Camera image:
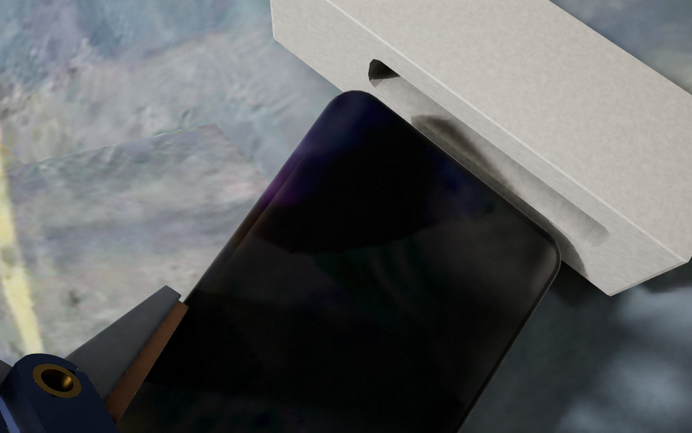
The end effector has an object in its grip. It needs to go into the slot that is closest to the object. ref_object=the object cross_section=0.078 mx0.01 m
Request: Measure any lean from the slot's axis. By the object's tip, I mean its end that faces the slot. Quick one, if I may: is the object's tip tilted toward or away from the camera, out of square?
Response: Toward

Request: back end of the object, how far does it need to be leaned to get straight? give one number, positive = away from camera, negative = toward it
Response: -10.7°

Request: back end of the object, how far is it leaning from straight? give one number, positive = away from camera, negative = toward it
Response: +10.7°

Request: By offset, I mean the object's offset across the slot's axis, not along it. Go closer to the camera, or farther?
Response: Farther.

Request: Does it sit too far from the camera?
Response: No.

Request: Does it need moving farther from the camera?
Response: Yes.

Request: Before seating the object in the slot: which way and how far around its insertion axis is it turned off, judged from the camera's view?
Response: clockwise 18.8°

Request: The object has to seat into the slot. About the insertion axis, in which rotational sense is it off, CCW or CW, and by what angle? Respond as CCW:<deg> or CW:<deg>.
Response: CW:18.8

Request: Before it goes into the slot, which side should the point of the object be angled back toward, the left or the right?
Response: It should be angled back toward the right.

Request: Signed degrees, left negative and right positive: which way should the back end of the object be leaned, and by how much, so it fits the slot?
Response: -6.9°

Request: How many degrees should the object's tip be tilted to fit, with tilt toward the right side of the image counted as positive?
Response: 6.9°
